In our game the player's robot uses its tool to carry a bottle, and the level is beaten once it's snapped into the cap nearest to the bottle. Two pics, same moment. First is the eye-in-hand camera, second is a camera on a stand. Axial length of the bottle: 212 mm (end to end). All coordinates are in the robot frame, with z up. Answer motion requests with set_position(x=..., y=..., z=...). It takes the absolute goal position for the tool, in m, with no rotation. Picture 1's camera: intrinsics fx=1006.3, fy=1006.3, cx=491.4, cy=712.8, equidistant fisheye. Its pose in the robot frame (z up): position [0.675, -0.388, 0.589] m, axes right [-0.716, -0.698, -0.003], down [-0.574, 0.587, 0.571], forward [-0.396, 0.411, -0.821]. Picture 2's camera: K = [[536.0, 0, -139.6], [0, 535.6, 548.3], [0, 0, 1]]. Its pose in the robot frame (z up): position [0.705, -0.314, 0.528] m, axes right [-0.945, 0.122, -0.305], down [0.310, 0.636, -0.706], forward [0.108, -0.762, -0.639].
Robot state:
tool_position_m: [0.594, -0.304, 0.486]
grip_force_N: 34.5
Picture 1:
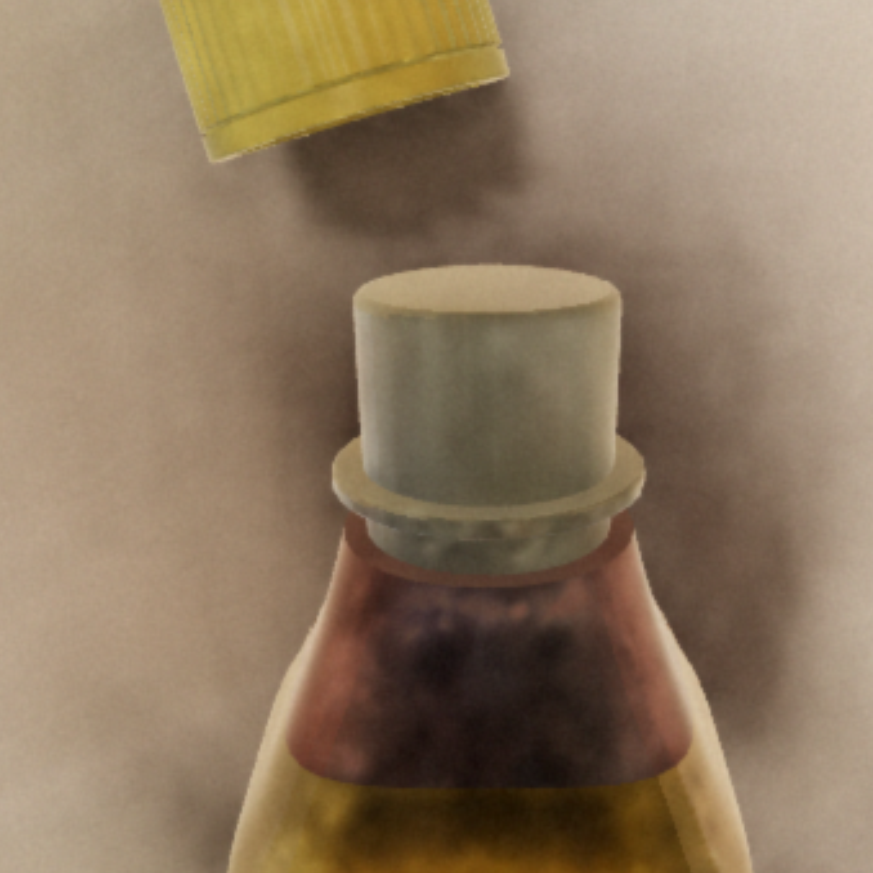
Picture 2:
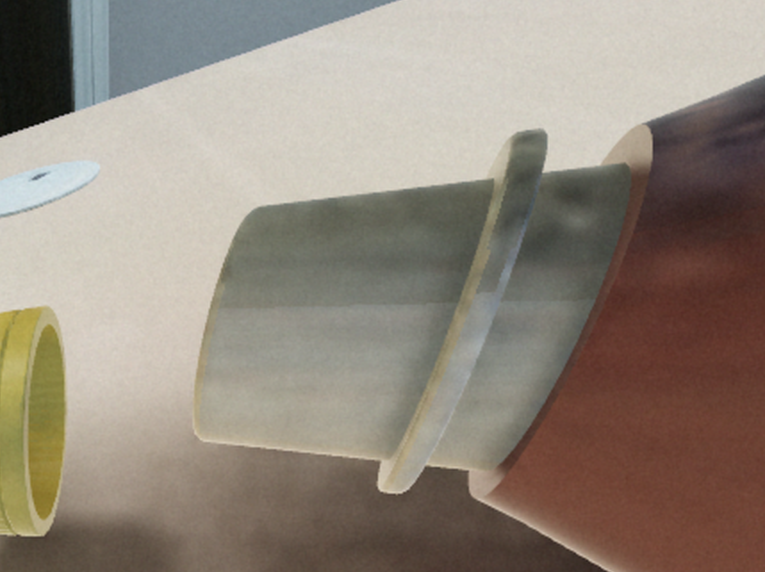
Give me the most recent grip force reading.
34.5 N
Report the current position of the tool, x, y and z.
[0.594, -0.304, 0.486]
